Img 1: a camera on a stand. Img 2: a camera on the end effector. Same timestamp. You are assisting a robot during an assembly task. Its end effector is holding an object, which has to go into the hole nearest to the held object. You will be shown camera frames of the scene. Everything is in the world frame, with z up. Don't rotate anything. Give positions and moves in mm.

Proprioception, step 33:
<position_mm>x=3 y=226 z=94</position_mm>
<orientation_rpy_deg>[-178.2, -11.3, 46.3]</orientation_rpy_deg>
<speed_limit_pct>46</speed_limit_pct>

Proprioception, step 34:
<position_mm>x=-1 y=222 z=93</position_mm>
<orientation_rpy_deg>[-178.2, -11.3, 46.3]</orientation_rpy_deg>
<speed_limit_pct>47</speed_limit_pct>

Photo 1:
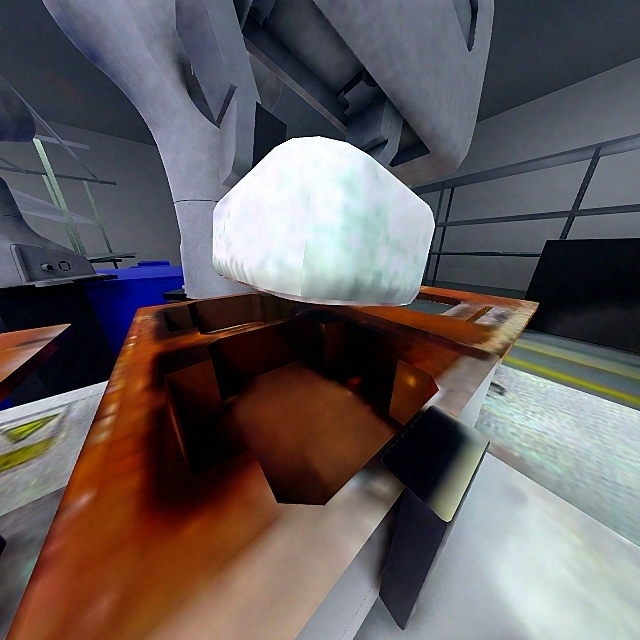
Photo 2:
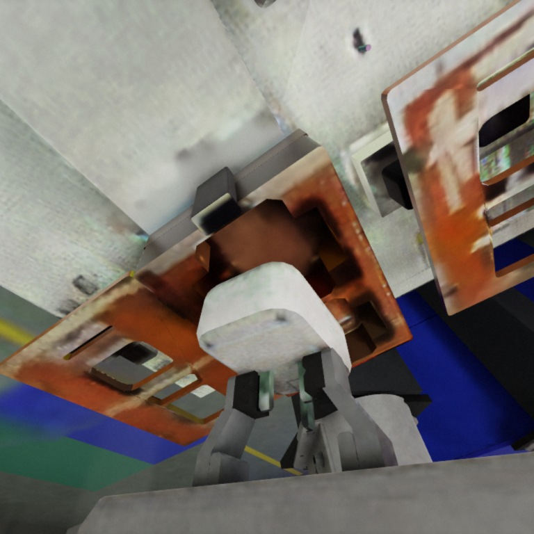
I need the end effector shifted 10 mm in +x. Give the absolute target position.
x=9 y=222 z=93
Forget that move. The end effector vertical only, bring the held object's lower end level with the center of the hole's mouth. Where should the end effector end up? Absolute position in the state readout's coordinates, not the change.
x=-1 y=222 z=66
